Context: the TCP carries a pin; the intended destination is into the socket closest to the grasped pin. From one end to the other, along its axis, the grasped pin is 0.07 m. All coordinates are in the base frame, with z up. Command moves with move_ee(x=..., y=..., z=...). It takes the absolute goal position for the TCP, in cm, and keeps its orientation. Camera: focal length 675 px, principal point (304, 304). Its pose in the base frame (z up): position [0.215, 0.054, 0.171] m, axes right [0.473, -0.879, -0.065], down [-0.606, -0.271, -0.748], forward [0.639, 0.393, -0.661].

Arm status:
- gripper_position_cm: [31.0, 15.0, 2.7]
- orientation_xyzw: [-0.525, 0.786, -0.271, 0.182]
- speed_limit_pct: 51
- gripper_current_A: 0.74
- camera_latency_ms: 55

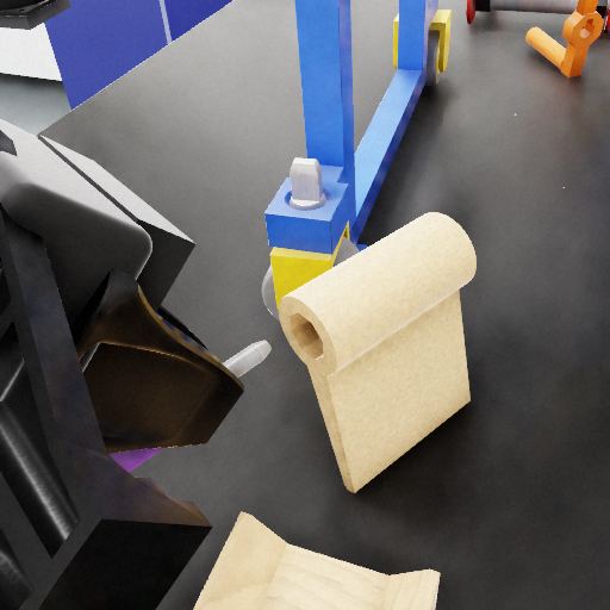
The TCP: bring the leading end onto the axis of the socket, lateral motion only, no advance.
move_ee(x=30.7, y=14.3, z=3.0)
